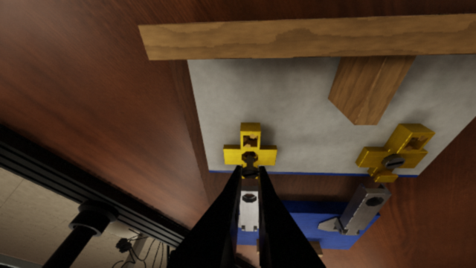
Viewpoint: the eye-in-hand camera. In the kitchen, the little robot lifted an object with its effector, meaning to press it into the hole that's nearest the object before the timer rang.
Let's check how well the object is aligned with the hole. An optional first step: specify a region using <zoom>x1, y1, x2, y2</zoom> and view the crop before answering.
<zoom>200, 110, 300, 210</zoom>
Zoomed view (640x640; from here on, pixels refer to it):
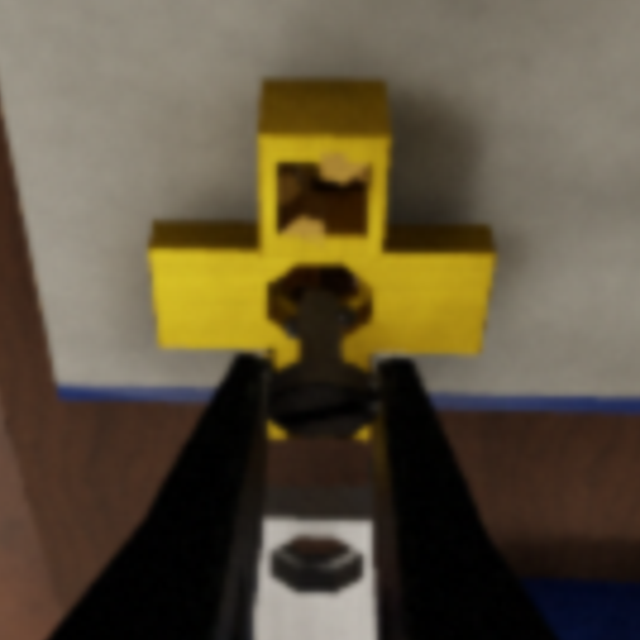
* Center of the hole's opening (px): [319, 303]
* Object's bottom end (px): [319, 296]
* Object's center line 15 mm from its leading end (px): [320, 390]
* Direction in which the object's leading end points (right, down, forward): [0.03, -0.74, 0.67]
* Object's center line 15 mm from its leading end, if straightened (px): [319, 376]
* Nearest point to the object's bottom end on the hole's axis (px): [319, 305]
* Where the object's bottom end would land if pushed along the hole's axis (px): [319, 293]

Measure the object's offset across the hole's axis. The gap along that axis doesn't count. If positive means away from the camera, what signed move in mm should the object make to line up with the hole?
+1.9 mm

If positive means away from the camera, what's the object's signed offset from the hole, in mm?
-1.9 mm

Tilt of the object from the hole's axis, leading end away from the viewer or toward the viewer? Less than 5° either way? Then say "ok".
Toward

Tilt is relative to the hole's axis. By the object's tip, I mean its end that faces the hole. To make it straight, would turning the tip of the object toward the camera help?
No
